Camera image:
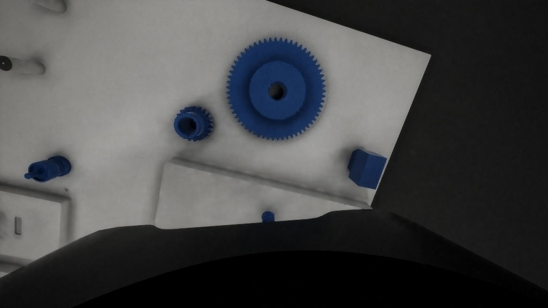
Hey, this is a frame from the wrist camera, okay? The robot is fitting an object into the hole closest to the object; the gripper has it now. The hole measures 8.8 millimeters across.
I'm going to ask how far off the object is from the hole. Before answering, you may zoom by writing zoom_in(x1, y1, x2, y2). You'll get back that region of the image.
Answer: zoom_in(220, 160, 320, 260)
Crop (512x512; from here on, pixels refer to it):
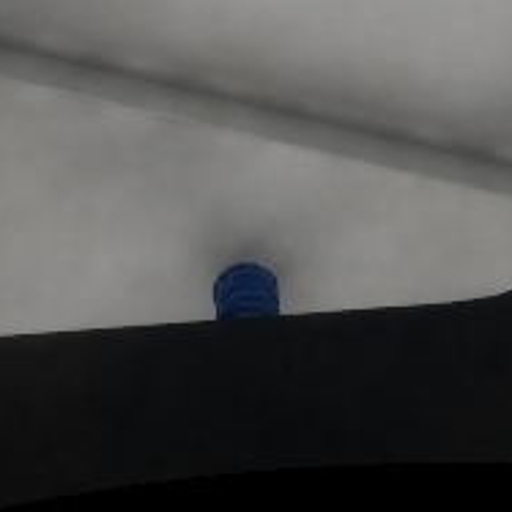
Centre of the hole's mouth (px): (245,293)
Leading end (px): (247,288)
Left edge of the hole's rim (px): (213,295)
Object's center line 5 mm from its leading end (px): (247,308)
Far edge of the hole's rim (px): (247,322)
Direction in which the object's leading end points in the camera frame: [-0.04, -0.25, 0.97]
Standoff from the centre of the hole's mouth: 3.1 mm
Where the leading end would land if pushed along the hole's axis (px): (246,276)
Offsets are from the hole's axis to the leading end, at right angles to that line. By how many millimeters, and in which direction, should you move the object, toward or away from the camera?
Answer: 2.6 mm away from the camera
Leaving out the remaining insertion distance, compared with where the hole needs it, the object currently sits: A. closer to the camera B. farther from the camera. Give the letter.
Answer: A
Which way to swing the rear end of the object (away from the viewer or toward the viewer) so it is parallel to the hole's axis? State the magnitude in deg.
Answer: Toward, 1°
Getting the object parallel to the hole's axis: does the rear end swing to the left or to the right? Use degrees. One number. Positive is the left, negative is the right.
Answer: 0
